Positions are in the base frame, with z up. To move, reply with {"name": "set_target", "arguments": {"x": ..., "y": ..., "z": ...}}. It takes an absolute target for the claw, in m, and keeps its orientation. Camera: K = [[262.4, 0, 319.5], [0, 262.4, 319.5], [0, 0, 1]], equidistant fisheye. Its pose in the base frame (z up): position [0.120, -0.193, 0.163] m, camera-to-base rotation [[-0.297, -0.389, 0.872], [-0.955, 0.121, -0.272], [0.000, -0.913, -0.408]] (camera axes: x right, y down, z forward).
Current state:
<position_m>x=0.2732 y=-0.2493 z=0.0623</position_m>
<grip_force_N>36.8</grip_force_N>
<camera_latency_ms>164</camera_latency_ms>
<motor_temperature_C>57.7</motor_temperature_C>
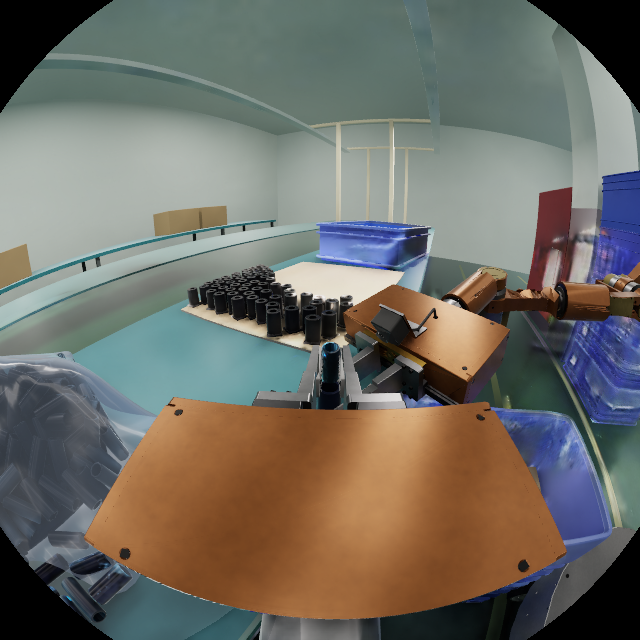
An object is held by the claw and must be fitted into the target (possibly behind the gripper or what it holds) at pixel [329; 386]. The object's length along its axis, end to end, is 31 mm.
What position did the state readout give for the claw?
x=0.2732 y=-0.2493 z=0.0623
